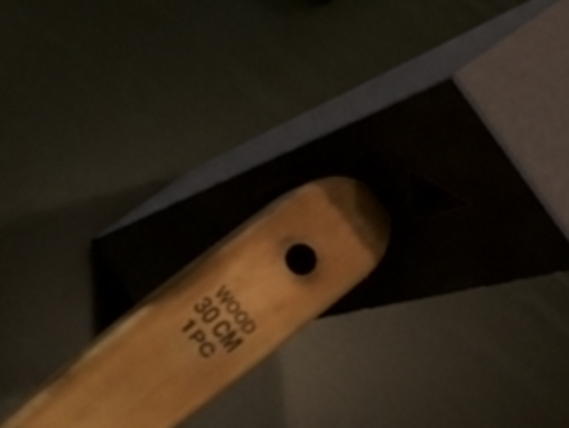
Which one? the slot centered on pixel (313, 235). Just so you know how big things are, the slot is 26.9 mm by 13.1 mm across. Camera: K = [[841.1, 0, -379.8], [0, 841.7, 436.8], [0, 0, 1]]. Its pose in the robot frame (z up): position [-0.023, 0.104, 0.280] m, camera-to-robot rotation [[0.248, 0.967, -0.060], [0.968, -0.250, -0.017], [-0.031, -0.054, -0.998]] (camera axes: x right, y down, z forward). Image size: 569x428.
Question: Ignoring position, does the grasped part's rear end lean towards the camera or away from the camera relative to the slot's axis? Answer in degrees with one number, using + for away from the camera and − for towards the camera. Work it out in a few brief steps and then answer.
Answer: If it were straight, the grasped part would be seen about 49° from end-on
It's seen about 45° from end-on
Its rear end leans 49 - 45 = 4° towards the camera, so its leading end points away from the camera
So: -4
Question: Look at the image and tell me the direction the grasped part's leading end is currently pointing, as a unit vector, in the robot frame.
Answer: [-0.38, 0.92, -0.09]
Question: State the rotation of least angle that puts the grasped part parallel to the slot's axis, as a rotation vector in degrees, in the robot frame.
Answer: [5, 2, -2]
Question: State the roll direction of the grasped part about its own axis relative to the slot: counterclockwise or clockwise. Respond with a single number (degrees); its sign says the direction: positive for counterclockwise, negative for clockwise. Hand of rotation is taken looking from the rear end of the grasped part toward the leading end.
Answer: 1
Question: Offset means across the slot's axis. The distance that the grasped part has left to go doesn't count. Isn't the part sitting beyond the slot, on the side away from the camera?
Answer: No
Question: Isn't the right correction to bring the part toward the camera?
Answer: No
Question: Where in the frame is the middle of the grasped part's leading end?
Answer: (363, 202)
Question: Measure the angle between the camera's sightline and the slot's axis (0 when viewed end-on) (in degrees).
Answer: 52
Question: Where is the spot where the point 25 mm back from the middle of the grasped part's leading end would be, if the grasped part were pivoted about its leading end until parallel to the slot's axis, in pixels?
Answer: (262, 272)
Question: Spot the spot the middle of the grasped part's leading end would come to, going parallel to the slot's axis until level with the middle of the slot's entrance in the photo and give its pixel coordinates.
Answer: (377, 192)
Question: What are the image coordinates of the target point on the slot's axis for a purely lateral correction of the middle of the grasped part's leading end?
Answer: (301, 244)
